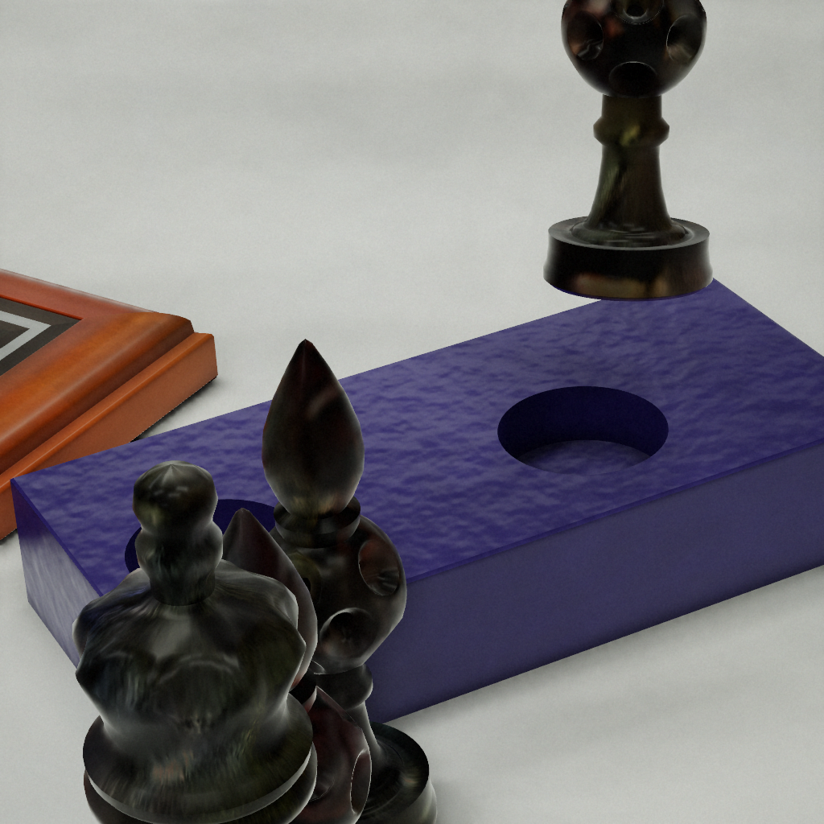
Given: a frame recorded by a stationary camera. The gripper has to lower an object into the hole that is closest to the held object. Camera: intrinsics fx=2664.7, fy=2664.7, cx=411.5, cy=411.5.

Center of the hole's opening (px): (582, 429)
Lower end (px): (627, 282)
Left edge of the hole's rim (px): (497, 430)
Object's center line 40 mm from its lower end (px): (634, 59)
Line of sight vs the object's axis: 76 degrees
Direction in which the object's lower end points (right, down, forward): [-0.01, 0.95, 0.30]
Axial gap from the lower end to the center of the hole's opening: 29 mm
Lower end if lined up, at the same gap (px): (580, 291)
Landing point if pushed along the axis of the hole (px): (628, 420)
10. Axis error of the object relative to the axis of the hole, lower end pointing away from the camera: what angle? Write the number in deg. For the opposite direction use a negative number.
-14
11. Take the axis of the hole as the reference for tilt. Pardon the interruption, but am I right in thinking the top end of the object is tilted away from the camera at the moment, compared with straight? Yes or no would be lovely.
Yes
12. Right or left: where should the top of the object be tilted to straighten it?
left
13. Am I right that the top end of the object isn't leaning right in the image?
No
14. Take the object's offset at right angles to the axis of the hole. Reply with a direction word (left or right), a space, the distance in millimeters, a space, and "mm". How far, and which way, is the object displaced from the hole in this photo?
right 8 mm
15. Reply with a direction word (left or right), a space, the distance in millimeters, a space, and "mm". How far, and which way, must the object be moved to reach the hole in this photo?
left 8 mm
